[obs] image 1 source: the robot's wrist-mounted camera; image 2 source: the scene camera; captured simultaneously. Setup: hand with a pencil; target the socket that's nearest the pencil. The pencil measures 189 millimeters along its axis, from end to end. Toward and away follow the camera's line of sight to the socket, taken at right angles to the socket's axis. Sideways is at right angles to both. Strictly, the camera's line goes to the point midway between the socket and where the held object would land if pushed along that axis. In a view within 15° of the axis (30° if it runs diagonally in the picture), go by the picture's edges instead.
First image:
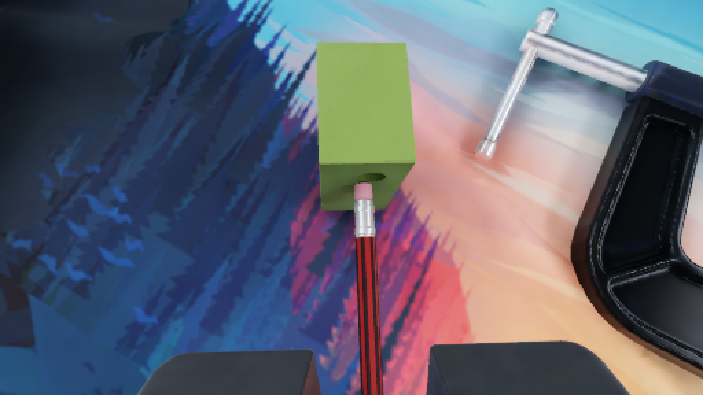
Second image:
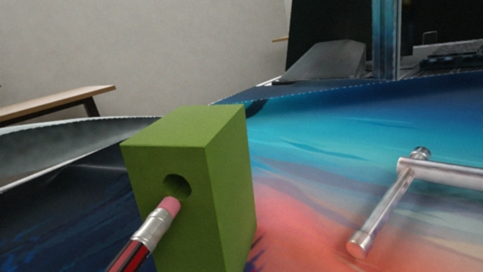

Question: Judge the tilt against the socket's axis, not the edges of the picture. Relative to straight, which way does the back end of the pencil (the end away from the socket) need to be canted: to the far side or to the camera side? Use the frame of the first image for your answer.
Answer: Camera side
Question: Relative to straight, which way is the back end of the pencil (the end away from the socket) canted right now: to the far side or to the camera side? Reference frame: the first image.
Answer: Far side
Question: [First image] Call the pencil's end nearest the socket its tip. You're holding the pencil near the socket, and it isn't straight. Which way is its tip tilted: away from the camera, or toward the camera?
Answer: toward
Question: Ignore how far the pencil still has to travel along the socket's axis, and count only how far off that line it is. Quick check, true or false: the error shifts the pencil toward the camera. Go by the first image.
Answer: False
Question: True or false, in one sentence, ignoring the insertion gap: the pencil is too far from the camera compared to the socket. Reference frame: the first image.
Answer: True, it is too far from the camera.
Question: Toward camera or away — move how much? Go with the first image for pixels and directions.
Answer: 6.1 mm toward the camera.
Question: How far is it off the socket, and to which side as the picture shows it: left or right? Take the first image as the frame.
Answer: 3.5 mm to the left
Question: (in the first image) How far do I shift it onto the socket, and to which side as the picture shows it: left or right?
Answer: 3.5 mm to the right
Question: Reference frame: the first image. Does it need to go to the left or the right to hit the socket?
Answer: right
